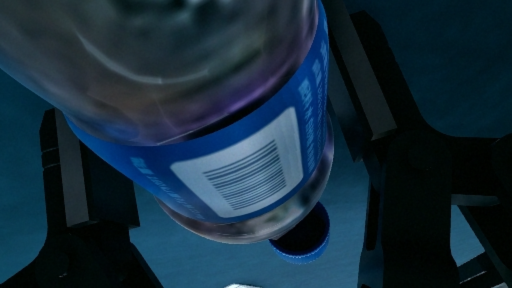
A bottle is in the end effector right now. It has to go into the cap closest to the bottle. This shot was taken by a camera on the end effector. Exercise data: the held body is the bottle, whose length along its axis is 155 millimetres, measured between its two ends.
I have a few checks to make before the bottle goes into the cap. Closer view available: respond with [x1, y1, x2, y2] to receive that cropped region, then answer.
[160, 50, 390, 280]
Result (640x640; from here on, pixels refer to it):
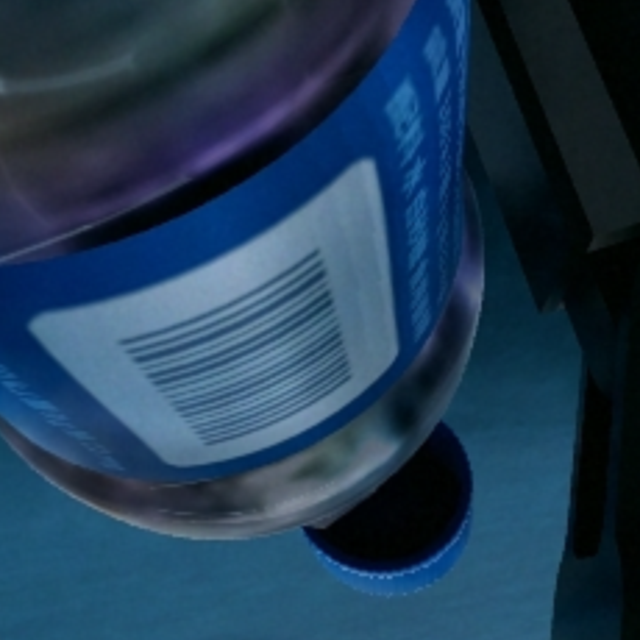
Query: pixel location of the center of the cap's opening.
[379, 481]
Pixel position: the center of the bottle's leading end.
[307, 449]
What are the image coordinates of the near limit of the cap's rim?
[407, 557]
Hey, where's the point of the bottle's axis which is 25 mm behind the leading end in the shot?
[276, 386]
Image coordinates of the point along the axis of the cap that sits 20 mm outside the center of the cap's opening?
[367, 435]
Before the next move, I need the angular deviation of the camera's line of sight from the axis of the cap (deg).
21 degrees
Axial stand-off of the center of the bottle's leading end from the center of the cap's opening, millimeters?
17 mm
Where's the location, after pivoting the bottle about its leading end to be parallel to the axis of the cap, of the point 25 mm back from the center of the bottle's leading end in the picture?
[279, 381]
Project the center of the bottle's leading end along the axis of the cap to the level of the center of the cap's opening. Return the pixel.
[322, 486]
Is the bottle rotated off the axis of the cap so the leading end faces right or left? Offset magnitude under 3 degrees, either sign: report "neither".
neither
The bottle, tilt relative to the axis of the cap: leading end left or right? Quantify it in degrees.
right, 1 degree
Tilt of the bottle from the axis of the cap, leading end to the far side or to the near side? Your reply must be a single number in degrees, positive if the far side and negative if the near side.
1
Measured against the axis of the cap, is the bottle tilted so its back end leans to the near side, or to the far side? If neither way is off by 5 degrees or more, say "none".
none
